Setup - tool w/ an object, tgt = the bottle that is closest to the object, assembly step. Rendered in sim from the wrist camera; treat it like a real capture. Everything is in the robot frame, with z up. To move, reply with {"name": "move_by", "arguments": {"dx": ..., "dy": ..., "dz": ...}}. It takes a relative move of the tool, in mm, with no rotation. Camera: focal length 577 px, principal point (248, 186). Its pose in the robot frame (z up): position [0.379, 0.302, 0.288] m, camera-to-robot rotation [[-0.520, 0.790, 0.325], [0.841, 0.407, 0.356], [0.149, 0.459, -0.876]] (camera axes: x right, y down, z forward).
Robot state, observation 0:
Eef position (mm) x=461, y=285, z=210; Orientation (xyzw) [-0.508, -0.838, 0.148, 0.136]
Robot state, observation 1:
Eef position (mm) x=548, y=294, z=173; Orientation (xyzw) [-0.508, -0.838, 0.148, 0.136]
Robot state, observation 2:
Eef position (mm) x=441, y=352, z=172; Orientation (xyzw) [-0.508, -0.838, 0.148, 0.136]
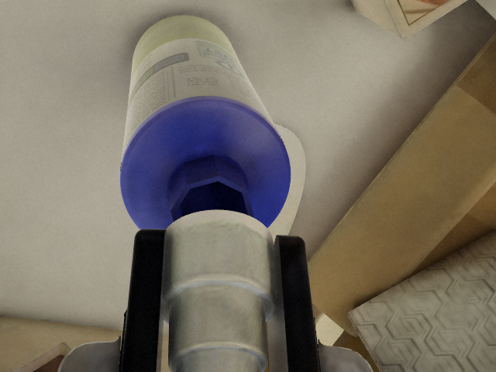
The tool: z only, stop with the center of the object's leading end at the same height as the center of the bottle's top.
{"name": "move_by", "arguments": {"dx": 0, "dy": 0, "dz": -14}}

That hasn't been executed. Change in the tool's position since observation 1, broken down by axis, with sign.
x=-107, y=58, z=-1
